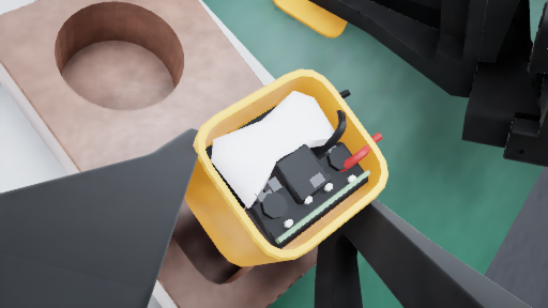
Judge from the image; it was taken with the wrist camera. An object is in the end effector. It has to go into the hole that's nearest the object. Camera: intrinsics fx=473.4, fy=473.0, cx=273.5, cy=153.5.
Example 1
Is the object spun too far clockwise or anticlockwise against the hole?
clockwise
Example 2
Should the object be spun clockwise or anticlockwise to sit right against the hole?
anticlockwise
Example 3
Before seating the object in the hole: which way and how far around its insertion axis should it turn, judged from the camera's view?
counterclockwise 1.7°
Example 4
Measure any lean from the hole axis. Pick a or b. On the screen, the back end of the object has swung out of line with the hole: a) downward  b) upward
a
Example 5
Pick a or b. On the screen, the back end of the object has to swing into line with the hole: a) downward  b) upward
b
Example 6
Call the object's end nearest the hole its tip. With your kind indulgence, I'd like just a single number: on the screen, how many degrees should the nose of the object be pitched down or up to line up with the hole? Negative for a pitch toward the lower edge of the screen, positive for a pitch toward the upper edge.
-2.1°
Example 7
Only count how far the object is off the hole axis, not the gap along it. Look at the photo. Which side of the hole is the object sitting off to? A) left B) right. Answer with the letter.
B
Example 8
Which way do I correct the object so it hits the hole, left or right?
left
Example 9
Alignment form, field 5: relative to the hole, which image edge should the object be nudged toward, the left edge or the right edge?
Left edge
